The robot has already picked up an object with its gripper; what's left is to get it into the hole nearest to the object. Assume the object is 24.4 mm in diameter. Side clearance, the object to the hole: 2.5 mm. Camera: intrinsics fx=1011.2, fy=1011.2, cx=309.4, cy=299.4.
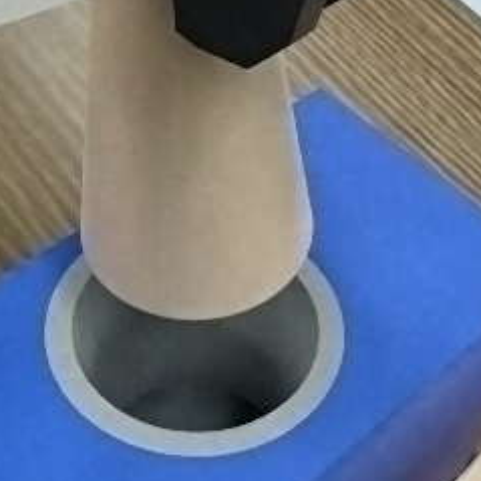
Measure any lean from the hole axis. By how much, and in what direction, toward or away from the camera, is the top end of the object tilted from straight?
3° toward the camera
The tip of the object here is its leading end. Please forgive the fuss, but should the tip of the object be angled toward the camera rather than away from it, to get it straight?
Yes
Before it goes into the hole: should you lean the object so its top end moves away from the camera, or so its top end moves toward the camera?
away
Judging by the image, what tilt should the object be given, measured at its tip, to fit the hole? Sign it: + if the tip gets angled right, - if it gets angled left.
-4°
